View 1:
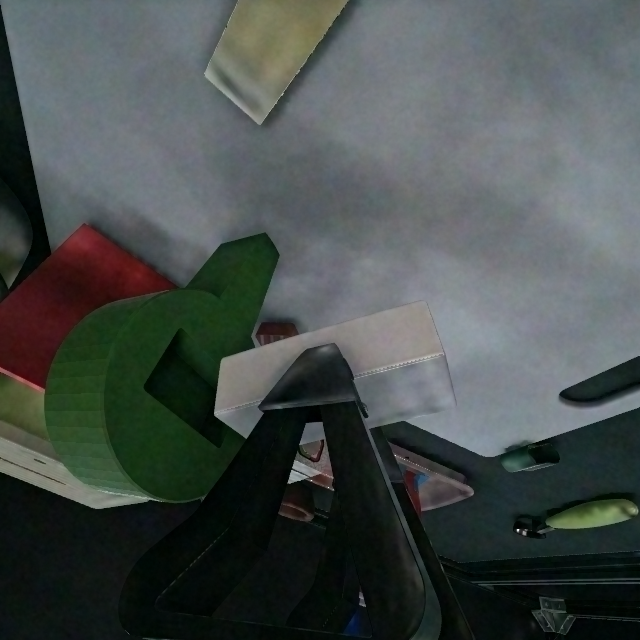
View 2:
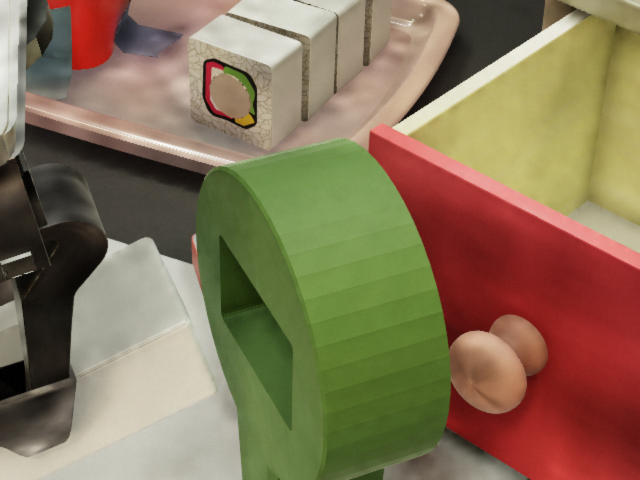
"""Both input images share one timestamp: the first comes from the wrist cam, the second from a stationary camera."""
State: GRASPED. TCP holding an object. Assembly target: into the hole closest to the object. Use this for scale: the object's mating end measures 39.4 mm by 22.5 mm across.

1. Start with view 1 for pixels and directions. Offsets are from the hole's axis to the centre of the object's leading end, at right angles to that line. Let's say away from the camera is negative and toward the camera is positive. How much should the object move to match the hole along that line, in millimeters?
+9.4 mm
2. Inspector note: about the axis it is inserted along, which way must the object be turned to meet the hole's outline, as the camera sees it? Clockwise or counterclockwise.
clockwise
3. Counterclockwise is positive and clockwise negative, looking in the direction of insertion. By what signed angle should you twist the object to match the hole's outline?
-7°
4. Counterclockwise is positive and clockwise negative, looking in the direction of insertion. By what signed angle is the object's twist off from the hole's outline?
+7°
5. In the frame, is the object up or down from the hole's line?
It's down from the line in the frame.
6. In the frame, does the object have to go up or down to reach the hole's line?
It has to go up in the frame.
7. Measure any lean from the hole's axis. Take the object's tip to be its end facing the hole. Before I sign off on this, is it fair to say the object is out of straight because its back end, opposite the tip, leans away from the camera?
Yes
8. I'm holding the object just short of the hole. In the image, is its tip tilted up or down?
Down
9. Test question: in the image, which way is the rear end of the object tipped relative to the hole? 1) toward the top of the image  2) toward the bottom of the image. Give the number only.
1
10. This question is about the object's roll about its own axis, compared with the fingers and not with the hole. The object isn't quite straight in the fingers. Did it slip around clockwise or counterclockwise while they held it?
It slipped around counterclockwise, 6 degrees.
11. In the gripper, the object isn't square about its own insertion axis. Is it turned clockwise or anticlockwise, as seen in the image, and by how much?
anticlockwise, 6°
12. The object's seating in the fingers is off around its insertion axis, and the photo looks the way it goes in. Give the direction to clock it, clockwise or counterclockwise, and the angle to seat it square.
clockwise, 6°
